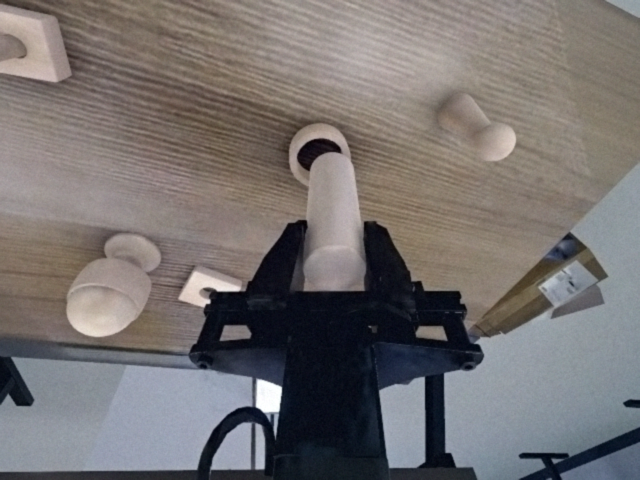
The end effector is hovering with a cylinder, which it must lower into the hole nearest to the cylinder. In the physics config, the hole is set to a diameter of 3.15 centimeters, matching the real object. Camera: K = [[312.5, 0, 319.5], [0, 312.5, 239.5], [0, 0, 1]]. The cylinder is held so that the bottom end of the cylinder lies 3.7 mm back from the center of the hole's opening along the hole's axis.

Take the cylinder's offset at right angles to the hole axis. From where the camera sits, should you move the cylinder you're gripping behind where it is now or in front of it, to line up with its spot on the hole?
In front
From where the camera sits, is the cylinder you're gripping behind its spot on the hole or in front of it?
Behind
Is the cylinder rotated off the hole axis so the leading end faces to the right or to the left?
Right
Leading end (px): [332, 172]
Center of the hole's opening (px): [320, 161]
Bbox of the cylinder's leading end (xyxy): [310, 152, 353, 191]
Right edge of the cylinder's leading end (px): [353, 168]
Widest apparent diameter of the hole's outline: 48 px
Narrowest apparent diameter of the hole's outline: 44 px
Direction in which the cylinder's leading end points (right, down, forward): [0.02, -0.66, 0.76]
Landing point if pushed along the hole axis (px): [331, 169]
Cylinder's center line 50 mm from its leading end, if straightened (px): [342, 216]
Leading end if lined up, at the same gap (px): [320, 164]
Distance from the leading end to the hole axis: 9.7 mm
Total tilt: 5.7°
